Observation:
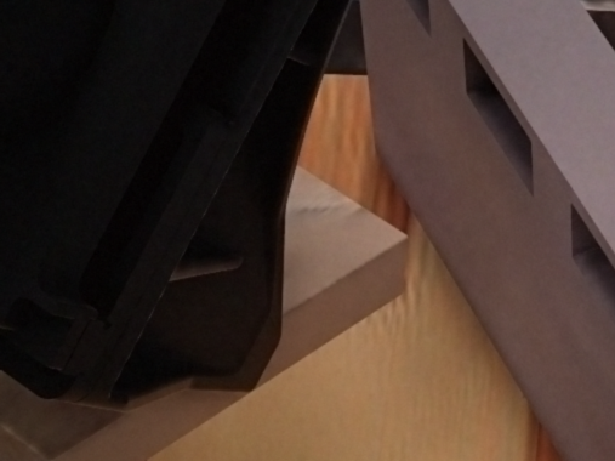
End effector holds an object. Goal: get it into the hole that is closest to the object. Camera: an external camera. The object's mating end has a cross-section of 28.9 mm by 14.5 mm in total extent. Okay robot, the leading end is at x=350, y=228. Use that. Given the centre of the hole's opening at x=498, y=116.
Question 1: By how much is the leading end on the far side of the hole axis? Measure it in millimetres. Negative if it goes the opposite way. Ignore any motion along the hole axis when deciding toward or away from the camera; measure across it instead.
-7.5
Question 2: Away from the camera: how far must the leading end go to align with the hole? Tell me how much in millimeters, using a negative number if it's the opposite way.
+7.5
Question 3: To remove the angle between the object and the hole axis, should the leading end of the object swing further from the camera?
No
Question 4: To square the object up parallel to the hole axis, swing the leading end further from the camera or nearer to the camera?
Nearer
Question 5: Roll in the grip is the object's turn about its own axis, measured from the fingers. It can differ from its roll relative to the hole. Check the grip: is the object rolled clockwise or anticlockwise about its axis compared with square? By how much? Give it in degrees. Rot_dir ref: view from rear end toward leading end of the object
Clockwise, 1°
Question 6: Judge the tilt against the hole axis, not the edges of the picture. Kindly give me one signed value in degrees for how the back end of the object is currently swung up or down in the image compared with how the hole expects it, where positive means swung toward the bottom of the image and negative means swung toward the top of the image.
+9°
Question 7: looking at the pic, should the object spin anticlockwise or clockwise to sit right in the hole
clockwise
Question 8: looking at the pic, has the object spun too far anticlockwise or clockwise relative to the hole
anticlockwise
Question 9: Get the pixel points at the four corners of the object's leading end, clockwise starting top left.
x=297, y=162, x=409, y=234, x=403, y=294, x=293, y=222
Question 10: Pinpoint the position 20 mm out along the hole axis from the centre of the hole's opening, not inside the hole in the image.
x=403, y=152
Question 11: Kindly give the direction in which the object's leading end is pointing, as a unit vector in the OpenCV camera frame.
[0.66, -0.43, 0.61]
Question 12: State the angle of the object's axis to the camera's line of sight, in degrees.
54°
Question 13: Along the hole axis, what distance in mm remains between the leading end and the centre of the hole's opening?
36.6 mm
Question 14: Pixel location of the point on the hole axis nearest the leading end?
x=324, y=182
